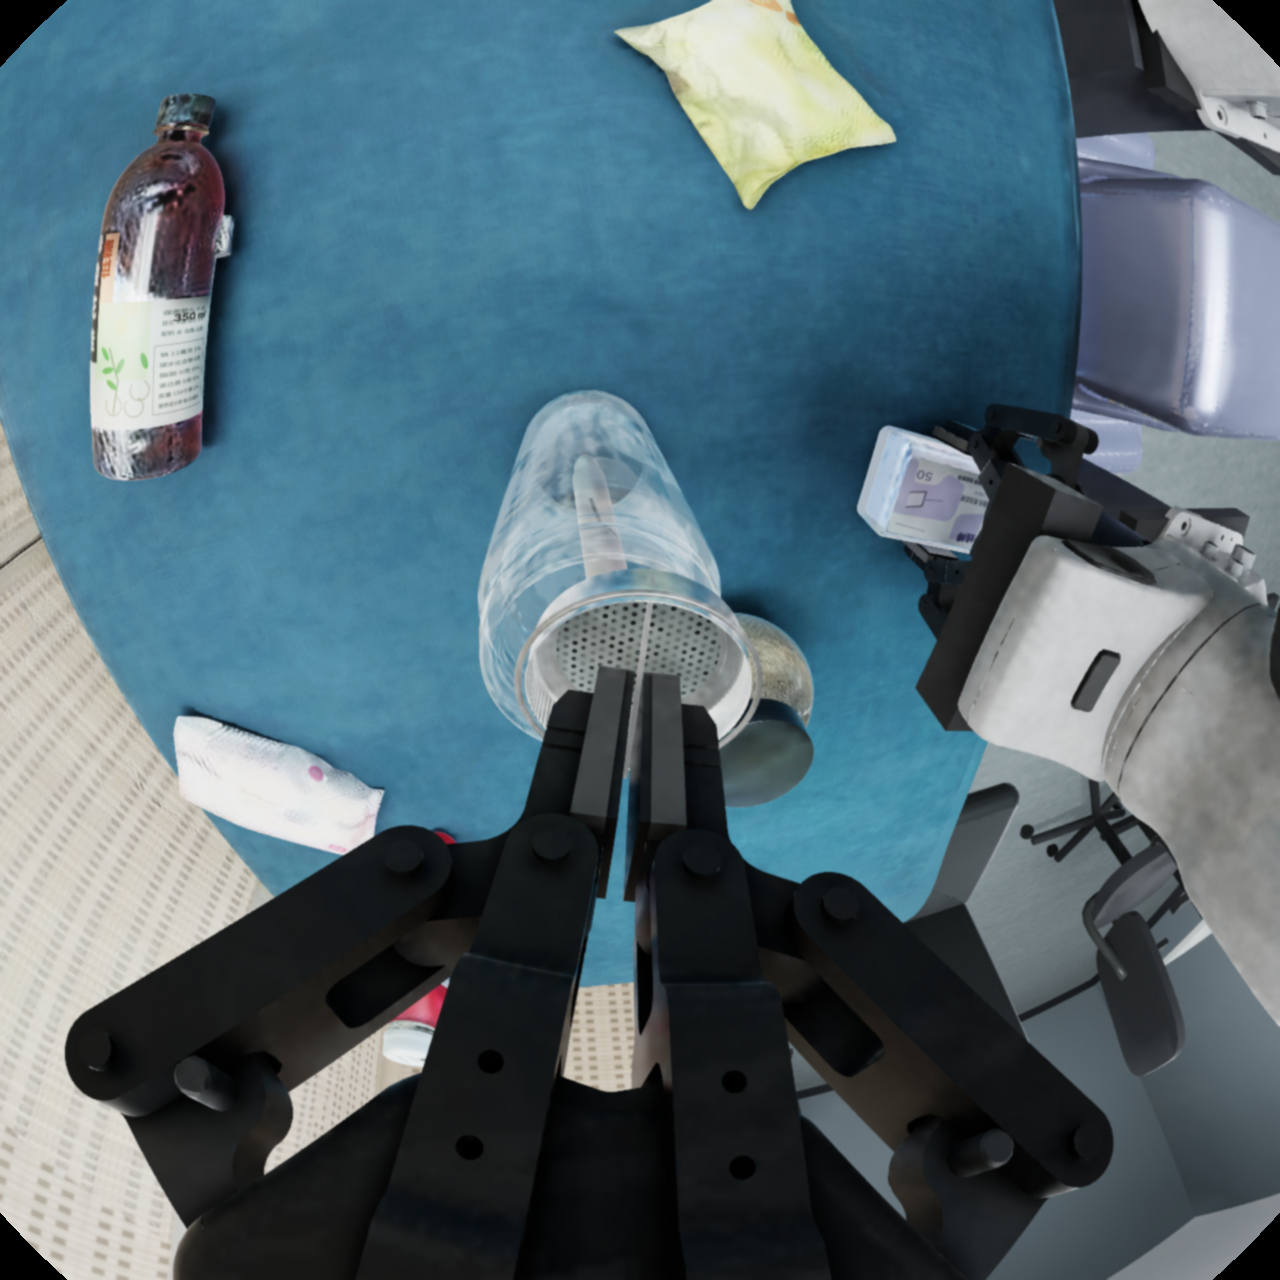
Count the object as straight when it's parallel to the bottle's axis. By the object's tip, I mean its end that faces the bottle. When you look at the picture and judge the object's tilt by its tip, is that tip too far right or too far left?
The tip is too far right.
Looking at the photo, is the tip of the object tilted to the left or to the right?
To the right.
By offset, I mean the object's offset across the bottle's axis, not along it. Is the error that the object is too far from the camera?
No
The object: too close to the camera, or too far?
Too close
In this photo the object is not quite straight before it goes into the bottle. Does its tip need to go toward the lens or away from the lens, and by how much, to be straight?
Away from the lens, 5°
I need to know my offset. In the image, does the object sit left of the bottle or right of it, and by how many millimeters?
Right of it, 8 mm
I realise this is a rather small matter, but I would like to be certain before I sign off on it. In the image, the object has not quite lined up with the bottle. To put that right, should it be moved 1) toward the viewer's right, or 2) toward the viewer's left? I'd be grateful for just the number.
2
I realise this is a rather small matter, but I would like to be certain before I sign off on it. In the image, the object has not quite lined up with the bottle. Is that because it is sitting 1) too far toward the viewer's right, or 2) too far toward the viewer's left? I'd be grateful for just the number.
1
